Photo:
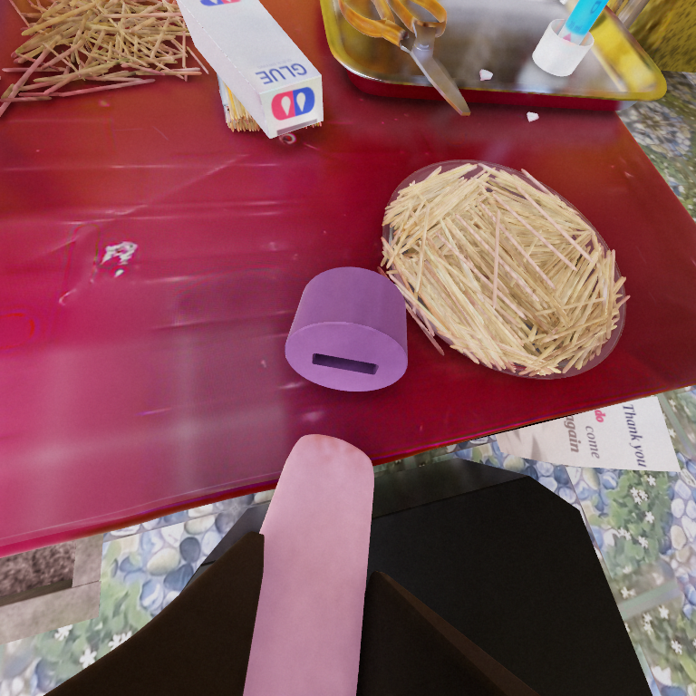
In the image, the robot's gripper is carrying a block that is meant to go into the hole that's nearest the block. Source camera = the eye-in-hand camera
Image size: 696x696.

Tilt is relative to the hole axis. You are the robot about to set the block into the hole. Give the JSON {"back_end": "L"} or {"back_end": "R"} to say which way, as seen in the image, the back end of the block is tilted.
{"back_end": "L"}
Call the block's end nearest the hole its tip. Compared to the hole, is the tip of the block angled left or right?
Right.
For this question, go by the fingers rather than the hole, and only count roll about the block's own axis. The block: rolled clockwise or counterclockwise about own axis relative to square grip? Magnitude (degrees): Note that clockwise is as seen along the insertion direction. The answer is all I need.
counterclockwise, 1°
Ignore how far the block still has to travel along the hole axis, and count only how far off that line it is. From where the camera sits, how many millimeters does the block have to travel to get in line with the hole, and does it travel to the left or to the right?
1.0 mm, to the left
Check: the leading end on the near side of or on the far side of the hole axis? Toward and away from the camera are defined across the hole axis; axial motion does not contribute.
near side
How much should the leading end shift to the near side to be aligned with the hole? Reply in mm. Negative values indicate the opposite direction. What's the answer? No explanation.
-2.6
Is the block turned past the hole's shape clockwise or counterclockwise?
clockwise
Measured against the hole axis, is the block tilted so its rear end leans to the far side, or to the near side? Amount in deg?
near side, 14°
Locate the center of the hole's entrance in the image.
(344, 364)
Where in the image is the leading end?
(336, 442)
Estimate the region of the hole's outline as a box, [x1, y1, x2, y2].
[311, 352, 379, 375]
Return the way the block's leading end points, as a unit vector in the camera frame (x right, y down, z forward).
[0.17, -0.63, 0.76]
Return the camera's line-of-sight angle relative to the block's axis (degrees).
62°
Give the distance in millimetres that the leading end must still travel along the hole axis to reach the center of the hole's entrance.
28.3 mm
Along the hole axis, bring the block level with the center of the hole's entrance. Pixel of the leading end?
(348, 361)
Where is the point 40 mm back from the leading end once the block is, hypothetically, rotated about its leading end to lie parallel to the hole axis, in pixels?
(306, 656)
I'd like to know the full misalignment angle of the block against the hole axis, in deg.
15°
